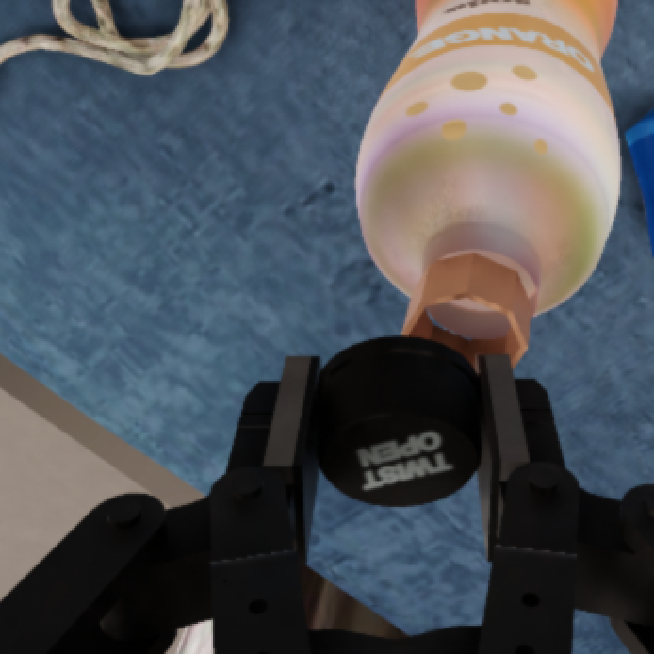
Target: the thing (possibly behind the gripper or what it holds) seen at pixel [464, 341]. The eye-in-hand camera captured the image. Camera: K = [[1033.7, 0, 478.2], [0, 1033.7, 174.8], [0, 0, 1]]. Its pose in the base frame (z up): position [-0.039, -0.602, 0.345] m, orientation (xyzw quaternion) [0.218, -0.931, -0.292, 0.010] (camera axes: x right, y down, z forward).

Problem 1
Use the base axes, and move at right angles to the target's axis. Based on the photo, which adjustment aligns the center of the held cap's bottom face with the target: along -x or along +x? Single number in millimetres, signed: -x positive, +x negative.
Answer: 11
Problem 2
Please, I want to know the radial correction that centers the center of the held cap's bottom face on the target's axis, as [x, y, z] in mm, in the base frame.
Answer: [-11.3, -1.9, 0.0]
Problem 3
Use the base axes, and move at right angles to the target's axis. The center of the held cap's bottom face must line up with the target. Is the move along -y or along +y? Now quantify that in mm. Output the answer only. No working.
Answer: 2 mm -y
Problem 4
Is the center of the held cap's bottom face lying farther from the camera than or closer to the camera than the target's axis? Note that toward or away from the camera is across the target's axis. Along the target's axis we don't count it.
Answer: Closer
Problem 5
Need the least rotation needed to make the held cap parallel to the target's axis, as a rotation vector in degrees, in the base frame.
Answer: [1, 11, 0]
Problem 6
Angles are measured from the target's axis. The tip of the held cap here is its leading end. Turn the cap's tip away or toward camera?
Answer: away
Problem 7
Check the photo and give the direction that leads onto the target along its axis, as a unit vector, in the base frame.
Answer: [0.00, 0.00, -1.00]
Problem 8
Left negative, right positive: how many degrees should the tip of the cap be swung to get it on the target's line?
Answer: 10°
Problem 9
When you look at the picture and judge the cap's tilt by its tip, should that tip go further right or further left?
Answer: The tip should go further right.
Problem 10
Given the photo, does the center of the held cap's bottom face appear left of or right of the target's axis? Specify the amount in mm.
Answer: 11 mm left
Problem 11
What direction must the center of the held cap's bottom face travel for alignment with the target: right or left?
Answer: Right
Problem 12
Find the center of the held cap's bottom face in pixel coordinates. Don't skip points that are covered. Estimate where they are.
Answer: [398, 391]
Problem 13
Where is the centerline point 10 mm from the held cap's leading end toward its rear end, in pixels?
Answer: [398, 432]
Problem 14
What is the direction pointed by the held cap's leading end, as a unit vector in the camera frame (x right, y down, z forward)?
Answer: [-0.06, -0.63, 0.77]
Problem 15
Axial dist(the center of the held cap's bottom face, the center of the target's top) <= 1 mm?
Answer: No
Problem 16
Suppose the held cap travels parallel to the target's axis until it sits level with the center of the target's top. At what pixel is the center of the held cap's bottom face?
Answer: [413, 327]
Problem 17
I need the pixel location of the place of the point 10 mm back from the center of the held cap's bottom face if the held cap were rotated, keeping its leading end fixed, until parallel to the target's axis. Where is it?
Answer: [389, 428]
